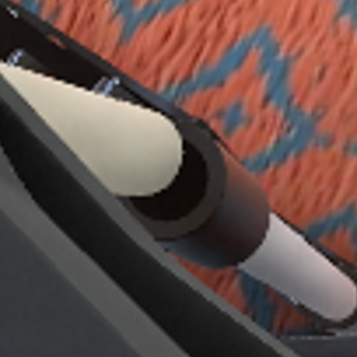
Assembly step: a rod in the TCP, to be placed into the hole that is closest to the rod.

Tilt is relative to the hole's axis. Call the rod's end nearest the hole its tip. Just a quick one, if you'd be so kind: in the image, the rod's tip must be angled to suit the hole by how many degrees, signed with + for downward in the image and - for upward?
+10°
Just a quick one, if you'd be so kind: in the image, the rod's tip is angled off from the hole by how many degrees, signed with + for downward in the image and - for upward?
-10°
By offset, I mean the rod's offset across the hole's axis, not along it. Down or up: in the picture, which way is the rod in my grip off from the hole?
up
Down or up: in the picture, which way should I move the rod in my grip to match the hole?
down
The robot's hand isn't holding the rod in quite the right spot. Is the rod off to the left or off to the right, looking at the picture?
It's off to the left.
